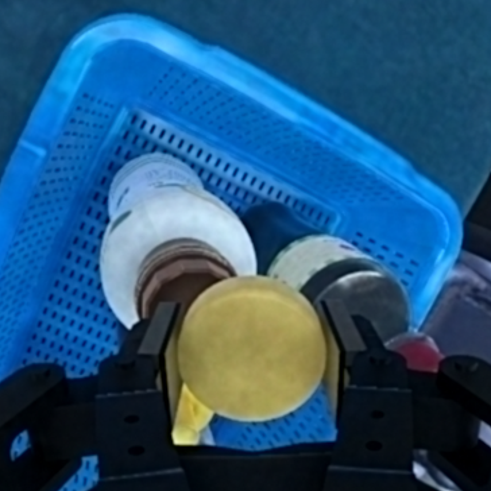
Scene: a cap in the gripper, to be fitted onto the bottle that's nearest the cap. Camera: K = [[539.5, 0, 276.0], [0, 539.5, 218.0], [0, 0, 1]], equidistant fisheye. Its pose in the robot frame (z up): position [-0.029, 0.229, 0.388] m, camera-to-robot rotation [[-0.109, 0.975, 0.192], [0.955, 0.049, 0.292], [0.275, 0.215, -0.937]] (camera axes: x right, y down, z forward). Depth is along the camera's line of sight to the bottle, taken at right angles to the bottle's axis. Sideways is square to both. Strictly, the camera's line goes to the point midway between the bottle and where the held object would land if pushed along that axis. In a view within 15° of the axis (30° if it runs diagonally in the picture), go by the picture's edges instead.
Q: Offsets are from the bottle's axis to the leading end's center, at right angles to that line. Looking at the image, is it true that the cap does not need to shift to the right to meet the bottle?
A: Yes
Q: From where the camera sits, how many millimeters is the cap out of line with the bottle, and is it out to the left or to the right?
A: 13 mm, to the right
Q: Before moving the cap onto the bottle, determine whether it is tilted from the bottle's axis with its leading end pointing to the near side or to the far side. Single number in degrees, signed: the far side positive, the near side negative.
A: +5
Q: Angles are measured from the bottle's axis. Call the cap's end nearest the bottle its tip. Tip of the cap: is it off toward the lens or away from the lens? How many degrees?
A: Away from the lens, 5°
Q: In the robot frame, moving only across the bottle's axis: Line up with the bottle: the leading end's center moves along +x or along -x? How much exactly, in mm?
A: 4 mm +x
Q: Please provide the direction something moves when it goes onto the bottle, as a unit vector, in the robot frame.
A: [0.00, 0.00, -1.00]
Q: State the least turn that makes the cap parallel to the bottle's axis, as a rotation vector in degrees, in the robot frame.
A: [-13, -1, 0]
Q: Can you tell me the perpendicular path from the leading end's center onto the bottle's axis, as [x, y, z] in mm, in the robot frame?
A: [4.0, -12.6, 0.0]
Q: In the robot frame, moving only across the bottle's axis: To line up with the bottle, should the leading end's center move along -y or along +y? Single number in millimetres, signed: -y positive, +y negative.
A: +13
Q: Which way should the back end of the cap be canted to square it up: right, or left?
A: It should be canted right.
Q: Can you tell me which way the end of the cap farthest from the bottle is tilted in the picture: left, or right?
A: Left
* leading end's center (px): (251, 339)
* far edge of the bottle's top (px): (214, 357)
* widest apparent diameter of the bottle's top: 102 px
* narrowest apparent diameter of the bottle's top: 93 px
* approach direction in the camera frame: [-0.28, -0.22, 0.94]
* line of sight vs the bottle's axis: 24 degrees
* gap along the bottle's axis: 27 mm
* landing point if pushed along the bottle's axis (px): (232, 305)
